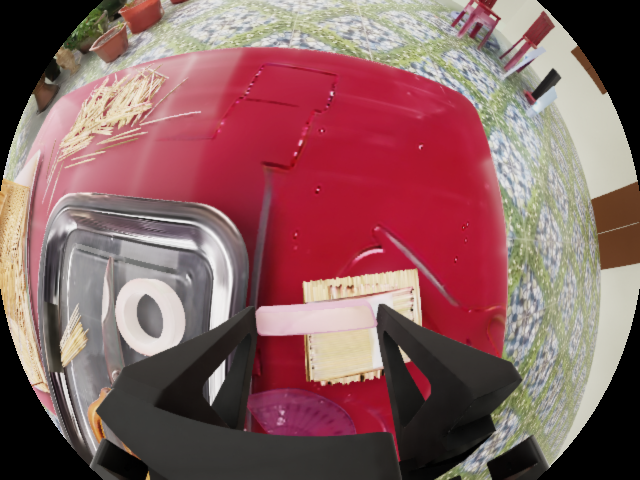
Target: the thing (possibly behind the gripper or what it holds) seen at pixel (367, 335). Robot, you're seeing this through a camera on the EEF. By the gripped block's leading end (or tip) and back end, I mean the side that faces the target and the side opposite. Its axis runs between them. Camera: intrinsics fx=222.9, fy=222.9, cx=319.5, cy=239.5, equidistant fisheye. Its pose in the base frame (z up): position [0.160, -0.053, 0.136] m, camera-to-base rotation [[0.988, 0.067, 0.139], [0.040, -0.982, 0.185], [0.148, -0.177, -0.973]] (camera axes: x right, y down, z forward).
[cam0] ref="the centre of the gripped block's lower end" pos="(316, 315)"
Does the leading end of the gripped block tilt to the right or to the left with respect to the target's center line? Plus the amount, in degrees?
9° right

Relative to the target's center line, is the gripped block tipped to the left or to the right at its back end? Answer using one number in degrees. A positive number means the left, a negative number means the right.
9

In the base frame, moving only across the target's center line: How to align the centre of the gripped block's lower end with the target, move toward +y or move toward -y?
-y

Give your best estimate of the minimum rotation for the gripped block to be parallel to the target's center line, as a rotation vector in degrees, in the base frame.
[-10, 9, 0]

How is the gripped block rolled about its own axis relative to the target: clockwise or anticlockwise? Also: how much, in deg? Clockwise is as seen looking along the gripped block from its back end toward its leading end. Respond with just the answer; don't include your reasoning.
1° anticlockwise

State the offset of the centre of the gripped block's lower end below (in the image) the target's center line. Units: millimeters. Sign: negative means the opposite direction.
-15

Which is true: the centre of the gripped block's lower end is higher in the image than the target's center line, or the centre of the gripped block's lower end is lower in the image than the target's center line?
Higher

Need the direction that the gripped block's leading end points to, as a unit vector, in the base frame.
[0.15, 0.18, -0.97]

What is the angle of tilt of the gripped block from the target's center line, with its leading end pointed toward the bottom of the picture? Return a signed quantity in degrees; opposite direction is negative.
-10

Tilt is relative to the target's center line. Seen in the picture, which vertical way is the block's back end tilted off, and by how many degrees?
Down, 10°

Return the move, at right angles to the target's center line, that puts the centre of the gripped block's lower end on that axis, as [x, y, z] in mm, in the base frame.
[33.3, -13.9, 0.0]
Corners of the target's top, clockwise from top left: (304, 299), (413, 285), (416, 360), (312, 382)
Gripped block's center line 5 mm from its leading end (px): (315, 318)
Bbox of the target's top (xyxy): [304, 285, 416, 382]
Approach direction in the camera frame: [-0.15, 0.18, 0.97]
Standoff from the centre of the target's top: 8 mm
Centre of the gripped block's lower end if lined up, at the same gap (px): (371, 338)
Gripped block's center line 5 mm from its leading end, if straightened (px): (317, 317)
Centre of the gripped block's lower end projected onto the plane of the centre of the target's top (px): (314, 313)
